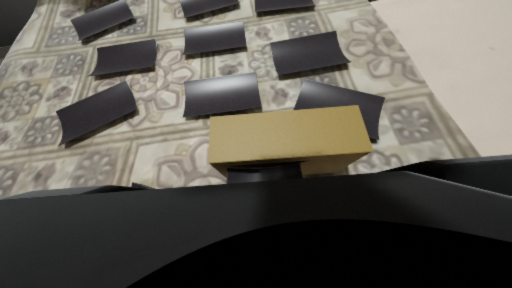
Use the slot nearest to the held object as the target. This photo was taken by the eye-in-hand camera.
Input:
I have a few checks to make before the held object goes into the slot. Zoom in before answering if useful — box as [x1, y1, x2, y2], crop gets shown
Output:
[170, 70, 340, 240]
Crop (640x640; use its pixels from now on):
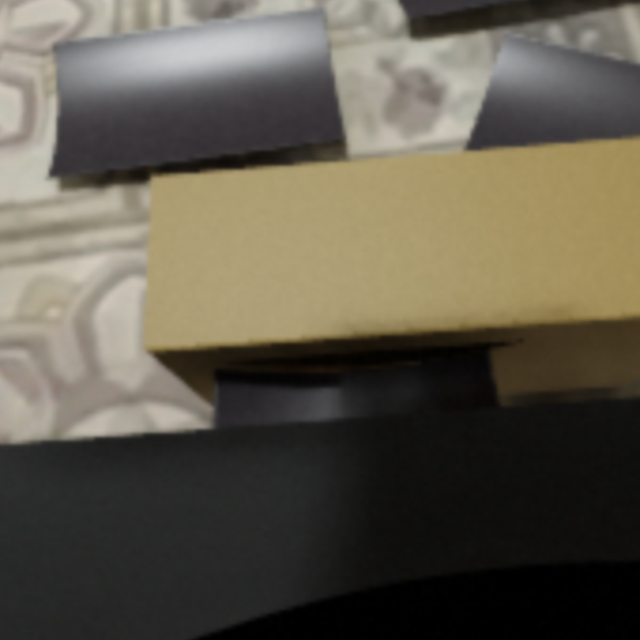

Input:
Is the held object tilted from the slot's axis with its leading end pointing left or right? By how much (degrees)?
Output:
0 degrees

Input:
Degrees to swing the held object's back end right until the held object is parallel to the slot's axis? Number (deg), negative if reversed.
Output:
0

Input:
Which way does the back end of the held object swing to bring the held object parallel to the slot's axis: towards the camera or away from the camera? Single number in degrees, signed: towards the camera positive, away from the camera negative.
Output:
-8

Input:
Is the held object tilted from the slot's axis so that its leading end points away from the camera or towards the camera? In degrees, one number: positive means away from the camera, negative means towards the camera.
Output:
8

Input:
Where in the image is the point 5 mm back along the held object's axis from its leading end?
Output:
[353, 391]

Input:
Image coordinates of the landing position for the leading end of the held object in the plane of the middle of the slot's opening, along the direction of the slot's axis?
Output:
[351, 360]

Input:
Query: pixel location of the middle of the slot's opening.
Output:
[371, 358]

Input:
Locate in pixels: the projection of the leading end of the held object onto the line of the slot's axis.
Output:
[372, 364]

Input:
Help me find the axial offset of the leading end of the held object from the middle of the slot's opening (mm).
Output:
1.0

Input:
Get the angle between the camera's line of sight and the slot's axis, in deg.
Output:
75

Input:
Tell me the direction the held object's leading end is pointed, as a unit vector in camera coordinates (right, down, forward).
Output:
[-0.05, -0.86, 0.50]

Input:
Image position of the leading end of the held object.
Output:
[351, 365]

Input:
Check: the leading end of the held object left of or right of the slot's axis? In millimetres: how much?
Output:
3.7 mm left
